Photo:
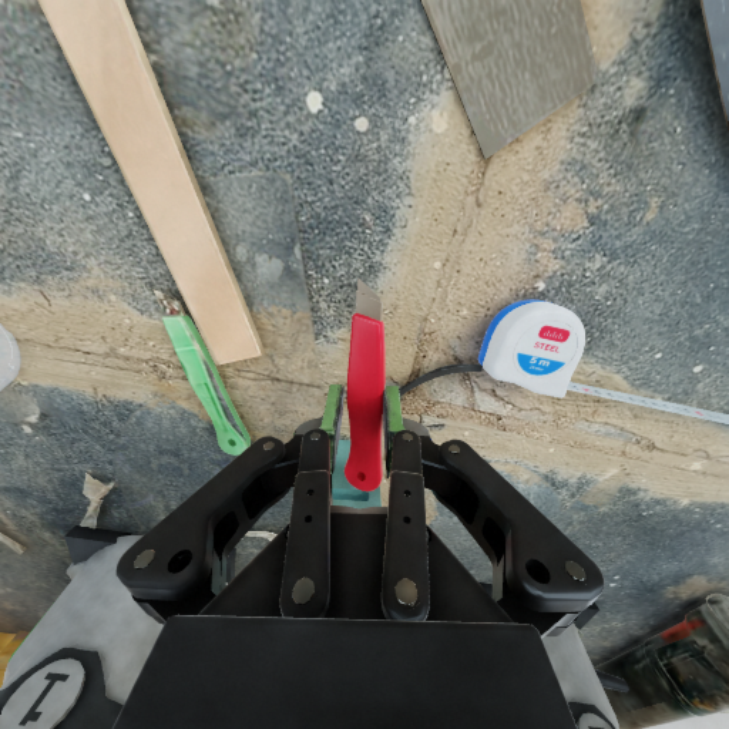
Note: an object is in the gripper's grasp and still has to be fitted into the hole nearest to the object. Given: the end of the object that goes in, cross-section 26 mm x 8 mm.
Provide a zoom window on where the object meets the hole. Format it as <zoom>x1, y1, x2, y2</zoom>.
<zoom>280, 360, 460, 540</zoom>
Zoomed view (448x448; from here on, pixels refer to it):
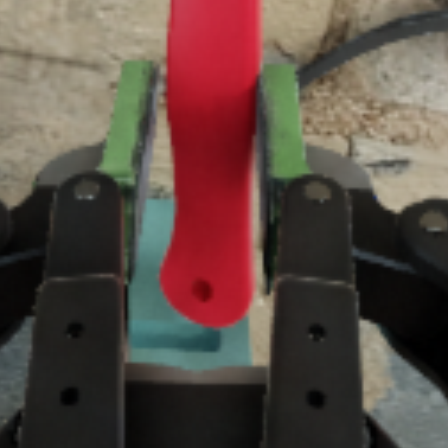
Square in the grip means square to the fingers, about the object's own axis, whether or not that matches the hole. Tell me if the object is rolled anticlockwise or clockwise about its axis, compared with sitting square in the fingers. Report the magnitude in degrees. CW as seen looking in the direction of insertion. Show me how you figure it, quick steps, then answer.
Across its leading end, its midline runs from [185, 311] to [226, 323]
Square in the fingers, that would run from [184, 317] to [227, 318]
So it's rolled about 18° clockwise
So: 18° clockwise
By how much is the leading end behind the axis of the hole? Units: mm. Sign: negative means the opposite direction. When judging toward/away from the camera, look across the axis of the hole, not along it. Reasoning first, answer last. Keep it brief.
Leading end at [205, 317], hole at [173, 335]
Gap along the axis ≈ 7.6 mm
Pushed straight in, it lands at [203, 337]
Its miss has a component of 1.8 px away from the viewer
Scale that way ≈ 2.97 px/mm
Offset = 1.8 / 2.97 = 0.6 mm
So: +0.6
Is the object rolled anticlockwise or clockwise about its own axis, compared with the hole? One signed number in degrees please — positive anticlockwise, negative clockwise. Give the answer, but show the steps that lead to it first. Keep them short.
Across its leading end, its midline runs from [185, 311] to [226, 323]
Matched to the hole, that would run from [184, 317] to [227, 317]
So it's rolled about 20° clockwise
So: -20
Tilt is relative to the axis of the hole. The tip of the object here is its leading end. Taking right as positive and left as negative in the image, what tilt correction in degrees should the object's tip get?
-4°
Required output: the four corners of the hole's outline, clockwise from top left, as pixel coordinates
[126, 319], [221, 324], [222, 352], [123, 347]
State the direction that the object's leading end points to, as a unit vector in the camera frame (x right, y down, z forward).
[-0.02, 0.92, 0.40]
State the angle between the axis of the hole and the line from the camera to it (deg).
41
